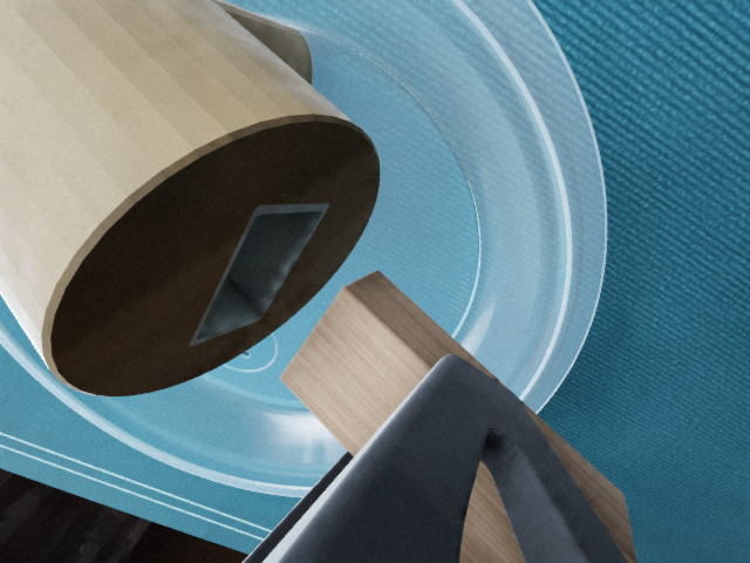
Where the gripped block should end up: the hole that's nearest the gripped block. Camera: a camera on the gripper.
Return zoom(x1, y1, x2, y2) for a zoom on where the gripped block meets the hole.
zoom(140, 133, 570, 563)
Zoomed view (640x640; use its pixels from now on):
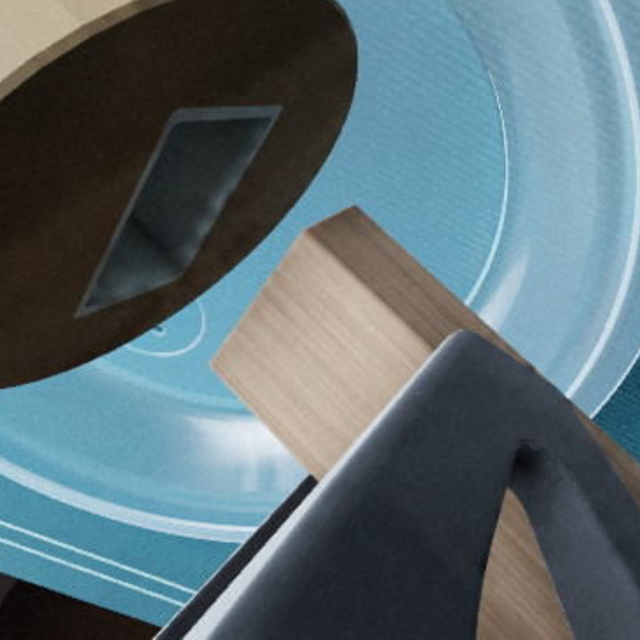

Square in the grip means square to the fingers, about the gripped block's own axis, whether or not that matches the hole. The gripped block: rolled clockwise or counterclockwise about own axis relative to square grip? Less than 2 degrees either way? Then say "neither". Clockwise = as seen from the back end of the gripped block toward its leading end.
neither

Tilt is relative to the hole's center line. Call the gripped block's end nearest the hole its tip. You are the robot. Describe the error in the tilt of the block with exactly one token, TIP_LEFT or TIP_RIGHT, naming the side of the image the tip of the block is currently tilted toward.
TIP_LEFT

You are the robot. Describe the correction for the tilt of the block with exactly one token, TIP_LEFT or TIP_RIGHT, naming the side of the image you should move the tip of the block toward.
TIP_RIGHT

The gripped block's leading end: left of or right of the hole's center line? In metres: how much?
right, 0.0034 m

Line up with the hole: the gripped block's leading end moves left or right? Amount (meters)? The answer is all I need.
left, 0.0034 m

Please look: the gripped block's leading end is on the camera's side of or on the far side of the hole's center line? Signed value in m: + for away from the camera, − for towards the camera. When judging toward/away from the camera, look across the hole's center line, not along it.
0.0097

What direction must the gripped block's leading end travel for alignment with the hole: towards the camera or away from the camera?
towards

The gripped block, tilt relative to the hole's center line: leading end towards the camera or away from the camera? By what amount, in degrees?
towards, 2.5 degrees

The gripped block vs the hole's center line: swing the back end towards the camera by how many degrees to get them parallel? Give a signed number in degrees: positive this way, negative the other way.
2.5

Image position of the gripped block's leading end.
(279, 284)

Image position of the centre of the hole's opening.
(178, 212)

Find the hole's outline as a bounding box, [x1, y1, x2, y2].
[83, 116, 273, 308]

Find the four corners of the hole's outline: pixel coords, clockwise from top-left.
(174, 122), (273, 116), (180, 272), (83, 308)

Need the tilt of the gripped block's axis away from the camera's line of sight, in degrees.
78.6 degrees

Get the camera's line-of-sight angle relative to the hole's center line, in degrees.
63.8 degrees

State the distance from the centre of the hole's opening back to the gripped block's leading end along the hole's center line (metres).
0.0131 m

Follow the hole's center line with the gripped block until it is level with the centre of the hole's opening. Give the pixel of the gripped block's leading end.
(219, 218)
